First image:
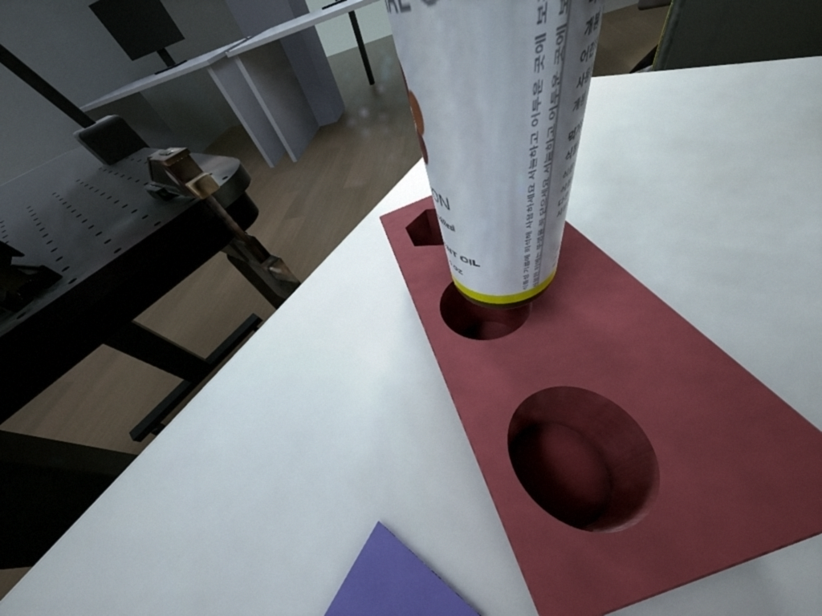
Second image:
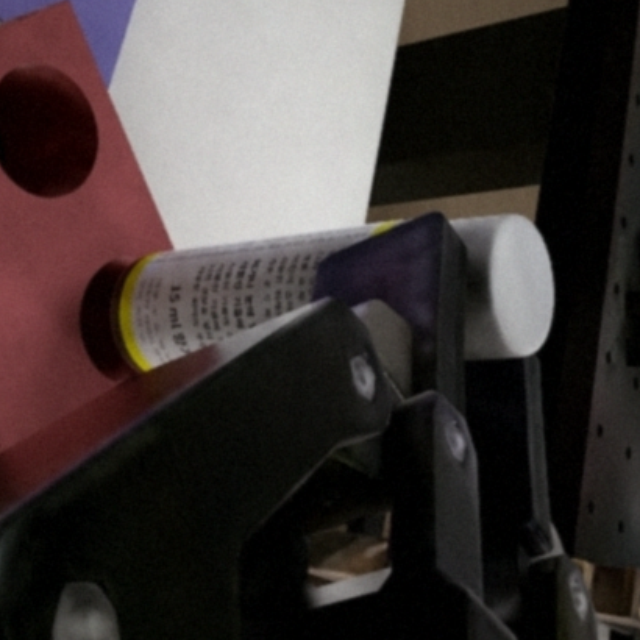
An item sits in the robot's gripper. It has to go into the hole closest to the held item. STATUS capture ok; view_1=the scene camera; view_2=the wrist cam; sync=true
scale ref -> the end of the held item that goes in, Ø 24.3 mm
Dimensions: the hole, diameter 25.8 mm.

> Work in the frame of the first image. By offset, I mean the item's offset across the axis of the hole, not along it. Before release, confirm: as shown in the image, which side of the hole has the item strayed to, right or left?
Right
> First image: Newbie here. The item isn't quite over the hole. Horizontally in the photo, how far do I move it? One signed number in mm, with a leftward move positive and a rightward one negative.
+5 mm
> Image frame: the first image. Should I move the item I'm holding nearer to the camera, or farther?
I should move it farther.
